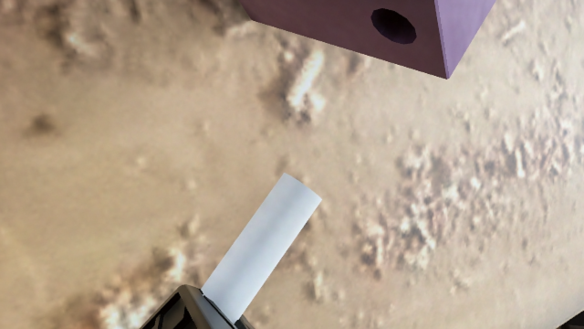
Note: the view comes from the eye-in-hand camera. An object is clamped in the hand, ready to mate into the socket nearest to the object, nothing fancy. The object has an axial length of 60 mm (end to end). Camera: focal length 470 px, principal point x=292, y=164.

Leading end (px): x=302, y=186
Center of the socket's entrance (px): x=393, y=26
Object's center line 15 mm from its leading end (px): x=250, y=260
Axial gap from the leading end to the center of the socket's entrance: 33.9 mm
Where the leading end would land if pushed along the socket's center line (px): x=402, y=30

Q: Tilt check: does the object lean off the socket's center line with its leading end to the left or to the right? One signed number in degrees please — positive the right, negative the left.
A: 3

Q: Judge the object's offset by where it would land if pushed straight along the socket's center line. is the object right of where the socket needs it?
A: yes

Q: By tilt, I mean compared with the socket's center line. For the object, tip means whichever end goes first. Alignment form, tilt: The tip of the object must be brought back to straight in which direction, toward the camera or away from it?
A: The tip must be brought back 3° away from the camera.

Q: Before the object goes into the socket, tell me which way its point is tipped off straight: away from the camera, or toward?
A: Toward
